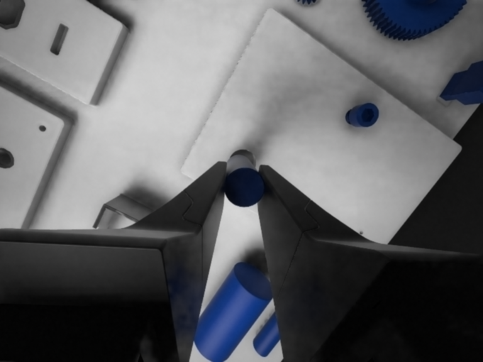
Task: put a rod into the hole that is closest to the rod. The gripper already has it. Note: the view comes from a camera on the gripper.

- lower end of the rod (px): (238, 167)
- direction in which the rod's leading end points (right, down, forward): [-0.06, -0.22, 0.97]
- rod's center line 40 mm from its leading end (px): (243, 182)
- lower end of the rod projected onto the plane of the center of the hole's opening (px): (238, 167)
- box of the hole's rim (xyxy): [229, 149, 255, 176]

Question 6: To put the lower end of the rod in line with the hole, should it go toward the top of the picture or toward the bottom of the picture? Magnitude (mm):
up, 3 mm

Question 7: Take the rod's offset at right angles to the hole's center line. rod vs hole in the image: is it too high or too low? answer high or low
low
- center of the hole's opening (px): (242, 163)
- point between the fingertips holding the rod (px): (238, 173)
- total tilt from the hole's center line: 1°
